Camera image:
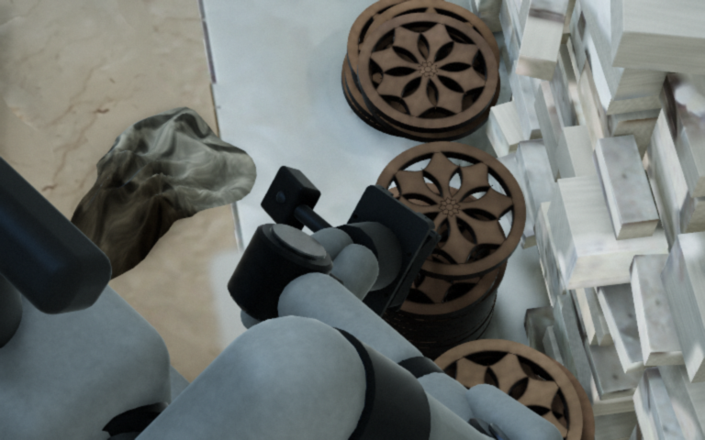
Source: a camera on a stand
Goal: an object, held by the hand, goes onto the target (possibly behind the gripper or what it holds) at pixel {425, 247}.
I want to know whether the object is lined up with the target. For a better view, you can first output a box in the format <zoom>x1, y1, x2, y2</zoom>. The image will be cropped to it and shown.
<zoom>260, 40, 590, 370</zoom>
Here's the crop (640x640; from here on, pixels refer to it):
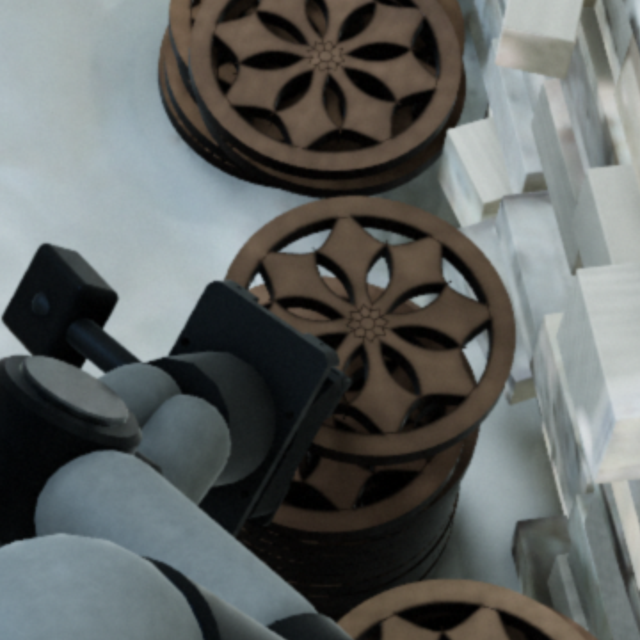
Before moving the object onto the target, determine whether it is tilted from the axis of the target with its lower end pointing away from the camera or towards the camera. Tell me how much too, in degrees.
0 degrees
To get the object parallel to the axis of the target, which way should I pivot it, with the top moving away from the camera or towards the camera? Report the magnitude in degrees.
0 degrees
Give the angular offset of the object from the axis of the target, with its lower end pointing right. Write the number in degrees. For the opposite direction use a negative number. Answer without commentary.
-2
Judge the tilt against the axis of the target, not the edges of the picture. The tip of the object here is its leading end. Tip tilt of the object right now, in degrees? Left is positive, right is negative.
+2°
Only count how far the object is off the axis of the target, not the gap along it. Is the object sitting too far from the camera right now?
Yes
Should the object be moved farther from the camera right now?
No
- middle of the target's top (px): x=321, y=401
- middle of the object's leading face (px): x=364, y=334
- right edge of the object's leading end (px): x=510, y=366
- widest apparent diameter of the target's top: 295 px
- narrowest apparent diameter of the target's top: 254 px
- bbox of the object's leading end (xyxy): [216, 207, 512, 465]
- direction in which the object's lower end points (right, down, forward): [-0.09, 0.50, 0.86]
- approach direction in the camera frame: [-0.07, 0.51, 0.86]
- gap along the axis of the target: 35.7 mm
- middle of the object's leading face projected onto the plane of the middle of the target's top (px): x=356, y=373
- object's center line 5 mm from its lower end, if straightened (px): x=365, y=328
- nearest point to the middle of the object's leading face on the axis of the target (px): x=329, y=362
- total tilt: 2 degrees
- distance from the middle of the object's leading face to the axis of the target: 22.5 mm
